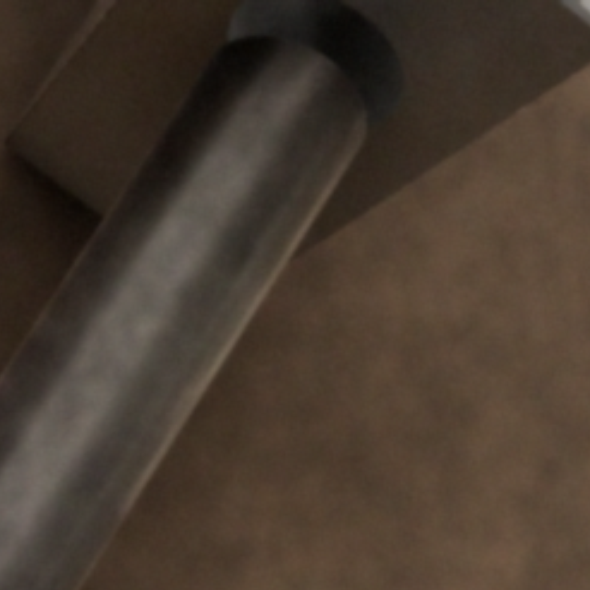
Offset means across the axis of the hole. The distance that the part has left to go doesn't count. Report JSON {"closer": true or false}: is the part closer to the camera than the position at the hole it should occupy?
{"closer": false}
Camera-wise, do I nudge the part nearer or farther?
nearer
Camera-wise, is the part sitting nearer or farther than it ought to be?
farther
